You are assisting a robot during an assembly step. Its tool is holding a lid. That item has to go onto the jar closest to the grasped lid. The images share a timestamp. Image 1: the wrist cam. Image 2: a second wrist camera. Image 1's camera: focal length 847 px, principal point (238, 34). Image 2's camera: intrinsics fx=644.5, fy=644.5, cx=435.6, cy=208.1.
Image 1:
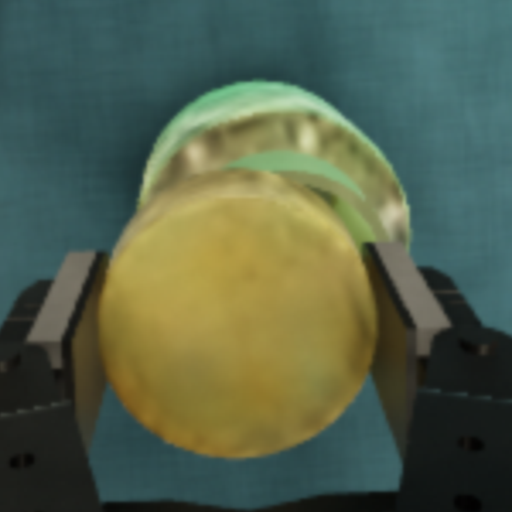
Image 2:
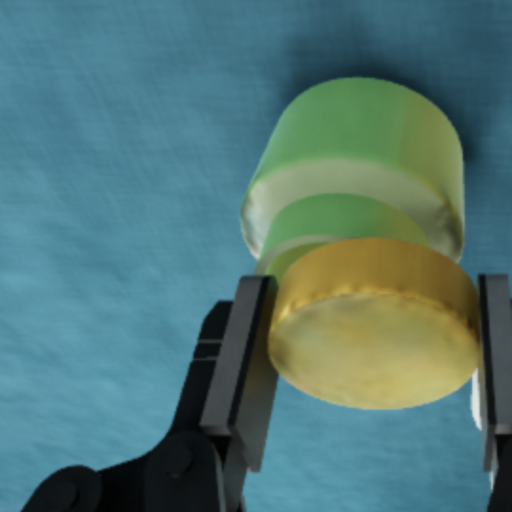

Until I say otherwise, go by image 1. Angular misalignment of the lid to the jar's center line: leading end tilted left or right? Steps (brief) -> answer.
Leading end at (235, 291)
10 mm back along its center line: (236, 317)
If it were straight, that would be at (240, 317)
The difference has a component of 3.6 px left
At about 5.85 px/mm, that's 3.6 / 5.85 = 0.6 mm
Its rear end leans asin(0.6 / 10) = 3° that way, so its leading end points right
So: Right
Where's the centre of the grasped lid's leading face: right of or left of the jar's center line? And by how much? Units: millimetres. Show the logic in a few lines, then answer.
Leading end at (235, 291), jar at (285, 279)
Gap along the axis ≈ 3.1 mm
Pushed straight on, it lands at (234, 284)
Its miss has a component of 50.6 px left
Scale that way ≈ 5.35 px/mm
Offset = 50.6 / 5.35 = 9.5 mm
So: 9.5 mm left
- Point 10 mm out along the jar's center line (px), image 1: (293, 303)
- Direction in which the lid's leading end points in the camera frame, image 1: [-0.02, -0.15, 0.99]
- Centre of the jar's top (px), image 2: (341, 293)
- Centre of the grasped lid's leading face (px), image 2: (378, 304)
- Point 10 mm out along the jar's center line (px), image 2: (334, 328)
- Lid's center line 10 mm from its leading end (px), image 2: (376, 340)
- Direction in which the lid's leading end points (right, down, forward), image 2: [0.00, -0.70, 0.71]
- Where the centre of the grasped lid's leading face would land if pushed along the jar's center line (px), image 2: (380, 293)
